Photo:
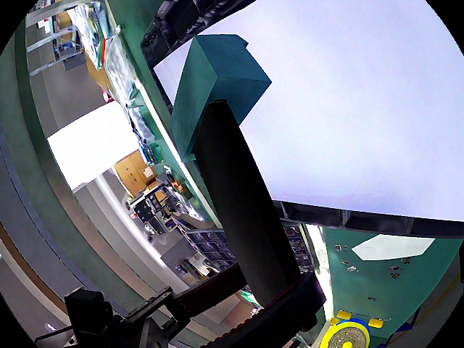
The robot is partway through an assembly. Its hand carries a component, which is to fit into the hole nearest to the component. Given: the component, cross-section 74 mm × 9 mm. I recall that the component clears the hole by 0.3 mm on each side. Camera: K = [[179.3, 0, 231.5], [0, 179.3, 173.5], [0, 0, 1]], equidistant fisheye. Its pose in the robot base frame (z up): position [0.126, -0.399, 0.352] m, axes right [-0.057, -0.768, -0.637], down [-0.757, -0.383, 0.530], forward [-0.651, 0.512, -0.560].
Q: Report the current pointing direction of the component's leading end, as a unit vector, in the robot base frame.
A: [0.60, 0.73, -0.33]
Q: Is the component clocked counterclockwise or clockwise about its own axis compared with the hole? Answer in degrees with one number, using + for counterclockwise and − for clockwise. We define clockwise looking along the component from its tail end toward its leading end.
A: 7
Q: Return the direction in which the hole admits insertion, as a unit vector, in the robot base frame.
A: [0.54, 0.75, -0.37]
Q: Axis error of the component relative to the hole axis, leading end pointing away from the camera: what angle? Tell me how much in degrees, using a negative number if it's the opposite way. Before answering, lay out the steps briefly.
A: If it were straight, the component would be seen about 59° from end-on
It's seen about 63° from end-on
Its tail end leans 63 - 59 = 4° farther from the camera, so its leading end points closer to the camera
Answer: -4
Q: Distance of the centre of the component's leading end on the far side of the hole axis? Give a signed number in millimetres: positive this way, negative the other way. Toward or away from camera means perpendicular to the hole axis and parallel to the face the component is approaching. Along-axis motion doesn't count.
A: -13.3
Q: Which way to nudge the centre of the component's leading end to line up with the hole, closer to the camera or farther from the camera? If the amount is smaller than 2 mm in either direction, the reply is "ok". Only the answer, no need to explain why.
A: farther
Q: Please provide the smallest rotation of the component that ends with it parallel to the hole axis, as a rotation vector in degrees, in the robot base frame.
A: [-1, 3, 4]
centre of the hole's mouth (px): [205, 131]
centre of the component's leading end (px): [203, 127]
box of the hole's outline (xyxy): [189, 99, 227, 154]
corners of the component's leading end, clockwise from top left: [207, 100], [220, 99], [201, 145], [192, 147]
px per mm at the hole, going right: 1.2
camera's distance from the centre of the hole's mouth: 14.8 cm
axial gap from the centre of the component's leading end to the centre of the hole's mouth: 4.2 mm
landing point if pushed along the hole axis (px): [202, 123]
